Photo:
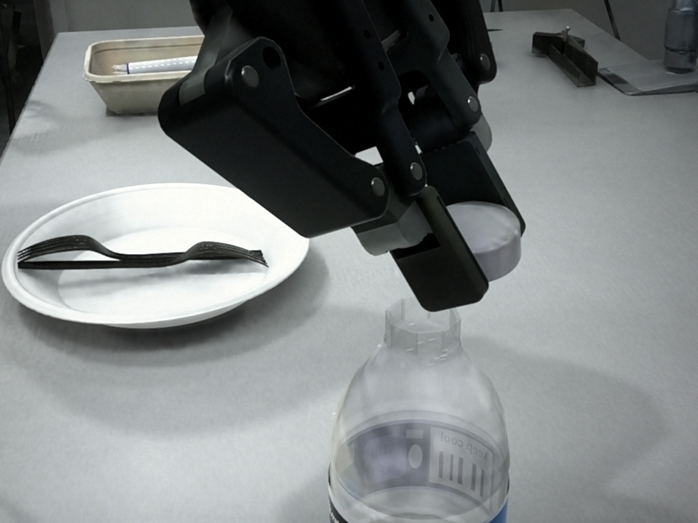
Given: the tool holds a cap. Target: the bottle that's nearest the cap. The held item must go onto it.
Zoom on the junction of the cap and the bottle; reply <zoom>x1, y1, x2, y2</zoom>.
<zoom>300, 90, 580, 370</zoom>
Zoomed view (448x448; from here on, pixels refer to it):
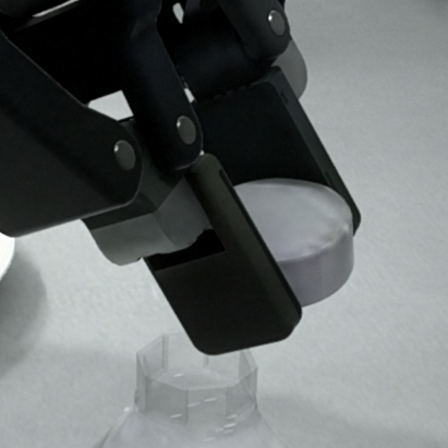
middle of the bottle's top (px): (196, 359)
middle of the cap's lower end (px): (277, 268)
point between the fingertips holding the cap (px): (284, 289)
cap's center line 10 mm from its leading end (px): (273, 225)
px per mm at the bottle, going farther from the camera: 2.6
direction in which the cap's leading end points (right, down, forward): [0.14, 0.82, 0.56]
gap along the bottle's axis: 19 mm
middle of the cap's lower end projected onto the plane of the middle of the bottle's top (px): (272, 354)
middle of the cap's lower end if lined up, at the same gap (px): (198, 272)

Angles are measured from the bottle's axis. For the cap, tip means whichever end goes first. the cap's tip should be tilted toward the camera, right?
yes

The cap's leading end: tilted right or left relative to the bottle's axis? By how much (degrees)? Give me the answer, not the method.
right, 6°

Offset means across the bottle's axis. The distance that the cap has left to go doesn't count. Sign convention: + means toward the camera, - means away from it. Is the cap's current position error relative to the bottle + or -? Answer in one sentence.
The error is -.

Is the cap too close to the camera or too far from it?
Too far
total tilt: 10°
